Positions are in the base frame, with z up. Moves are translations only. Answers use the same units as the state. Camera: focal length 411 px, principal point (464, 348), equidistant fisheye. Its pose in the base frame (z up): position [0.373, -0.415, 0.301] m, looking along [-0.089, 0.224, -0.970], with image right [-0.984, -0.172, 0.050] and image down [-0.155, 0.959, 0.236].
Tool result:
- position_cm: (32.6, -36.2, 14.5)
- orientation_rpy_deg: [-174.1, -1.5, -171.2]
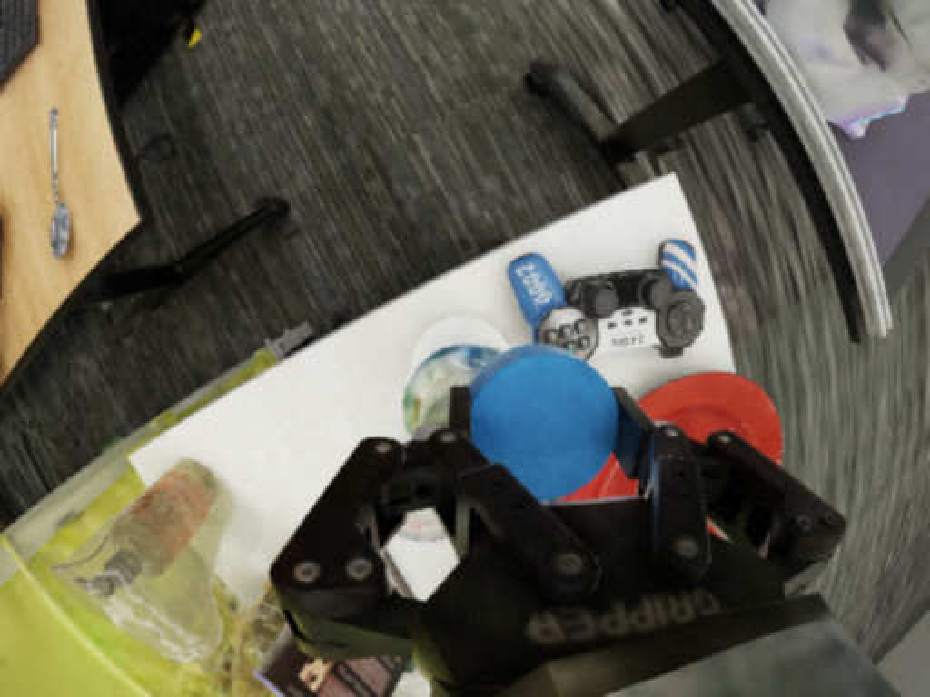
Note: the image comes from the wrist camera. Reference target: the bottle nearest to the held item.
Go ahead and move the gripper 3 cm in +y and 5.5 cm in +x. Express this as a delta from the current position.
(5.5, 3.0, 0.0)
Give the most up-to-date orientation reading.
[-174.1, -1.5, -171.2]
